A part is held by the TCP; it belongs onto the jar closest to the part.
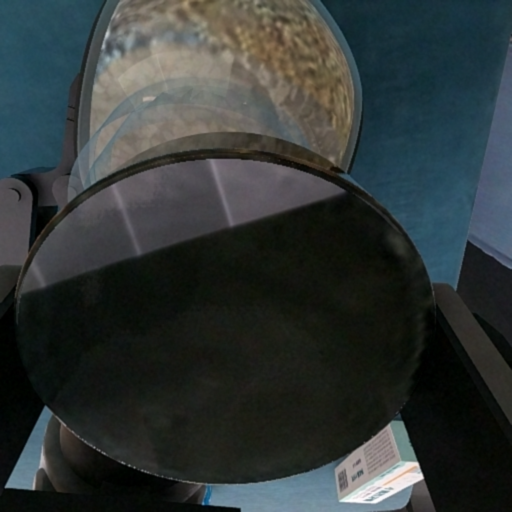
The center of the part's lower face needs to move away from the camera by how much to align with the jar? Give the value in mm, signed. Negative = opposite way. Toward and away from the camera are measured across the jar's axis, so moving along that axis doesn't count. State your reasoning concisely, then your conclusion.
Leading end at [233, 301], jar at [200, 233]
Gap along the axis ≈ 19.6 mm
Pushed straight on, it lands at [237, 239]
Its miss has a component of 1.6 px further from the camera
Scale that way ≈ 3.17 px/mm
Offset = 1.6 / 3.17 = 0.5 mm
Final answer: -0.5
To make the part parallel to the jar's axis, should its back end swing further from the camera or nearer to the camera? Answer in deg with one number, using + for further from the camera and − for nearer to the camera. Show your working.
If it were straight, the part would be seen about 50° from end-on
It's seen about 33° from end-on
Its back end leans 50 - 33 = 17° nearer to the camera, so its leading end points further from the camera
Final answer: 17
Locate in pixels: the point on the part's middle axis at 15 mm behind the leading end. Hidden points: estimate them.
[230, 352]
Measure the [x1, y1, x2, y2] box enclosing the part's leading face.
[65, 131, 394, 413]
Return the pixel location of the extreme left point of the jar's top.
[68, 216]
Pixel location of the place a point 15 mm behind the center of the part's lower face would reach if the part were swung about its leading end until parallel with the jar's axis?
[229, 369]
